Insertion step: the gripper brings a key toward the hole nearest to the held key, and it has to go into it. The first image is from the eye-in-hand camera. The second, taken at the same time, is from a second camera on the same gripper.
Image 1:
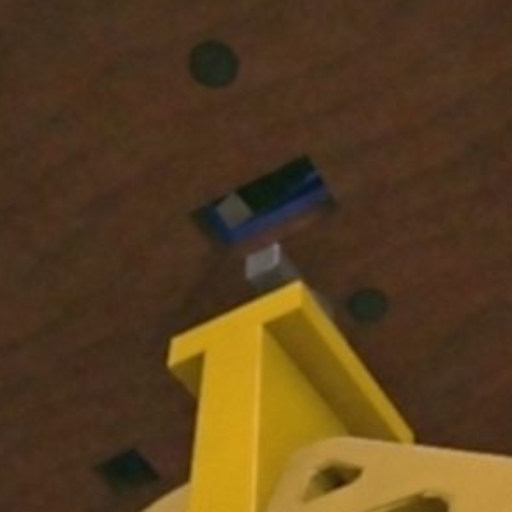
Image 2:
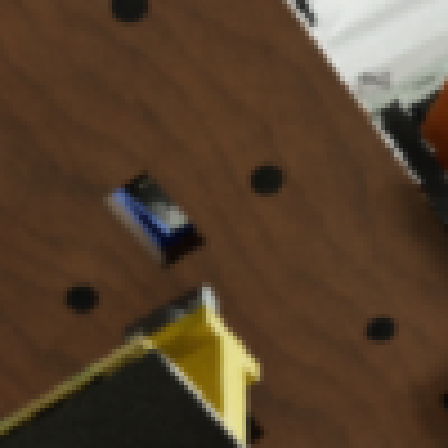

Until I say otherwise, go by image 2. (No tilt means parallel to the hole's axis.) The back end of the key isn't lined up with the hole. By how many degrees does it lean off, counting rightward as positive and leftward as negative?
-5°
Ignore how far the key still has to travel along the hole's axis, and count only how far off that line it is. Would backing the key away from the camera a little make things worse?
Yes
